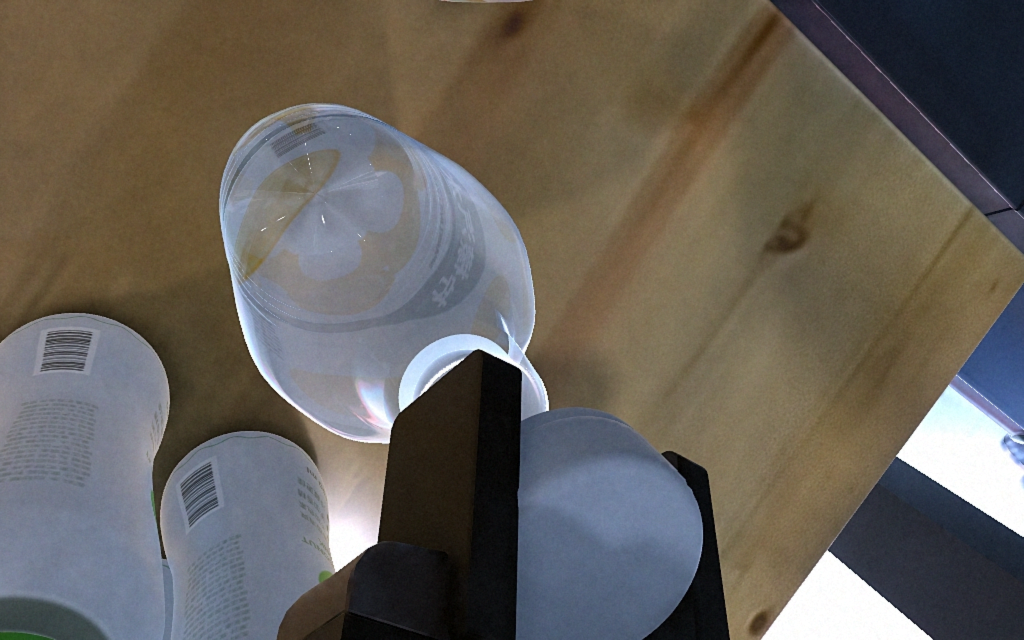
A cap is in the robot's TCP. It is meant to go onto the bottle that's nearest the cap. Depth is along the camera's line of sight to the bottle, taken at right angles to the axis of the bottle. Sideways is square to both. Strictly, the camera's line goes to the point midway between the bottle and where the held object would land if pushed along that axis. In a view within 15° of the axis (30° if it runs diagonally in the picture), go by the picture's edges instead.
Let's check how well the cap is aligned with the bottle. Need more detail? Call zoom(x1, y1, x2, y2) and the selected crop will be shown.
zoom(320, 240, 720, 640)
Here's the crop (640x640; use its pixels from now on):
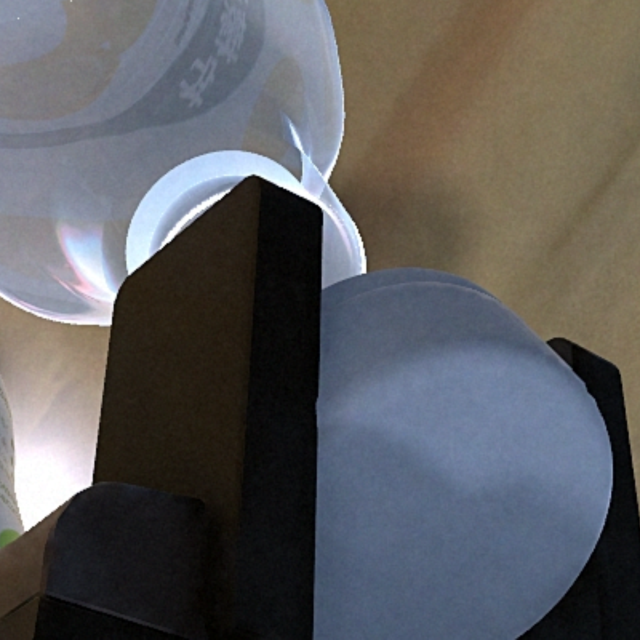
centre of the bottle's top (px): (254, 287)
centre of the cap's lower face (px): (379, 428)
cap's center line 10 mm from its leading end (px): (426, 487)
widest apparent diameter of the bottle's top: 241 px
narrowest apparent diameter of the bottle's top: 207 px
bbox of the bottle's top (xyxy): [136, 174, 366, 396]
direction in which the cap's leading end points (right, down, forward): [-0.33, -0.29, 0.90]
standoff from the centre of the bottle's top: 29.0 mm
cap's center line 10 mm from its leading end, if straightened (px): (425, 489)
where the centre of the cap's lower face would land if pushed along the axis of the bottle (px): (275, 290)
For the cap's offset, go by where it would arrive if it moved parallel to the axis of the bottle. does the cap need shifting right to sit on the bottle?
no
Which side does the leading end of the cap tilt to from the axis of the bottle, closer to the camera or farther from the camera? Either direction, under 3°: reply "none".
none
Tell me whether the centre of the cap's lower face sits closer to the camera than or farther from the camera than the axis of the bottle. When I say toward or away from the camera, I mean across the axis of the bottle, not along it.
farther
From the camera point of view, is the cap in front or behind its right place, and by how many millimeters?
Behind, 1.7 mm
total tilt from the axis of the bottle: 1.0°
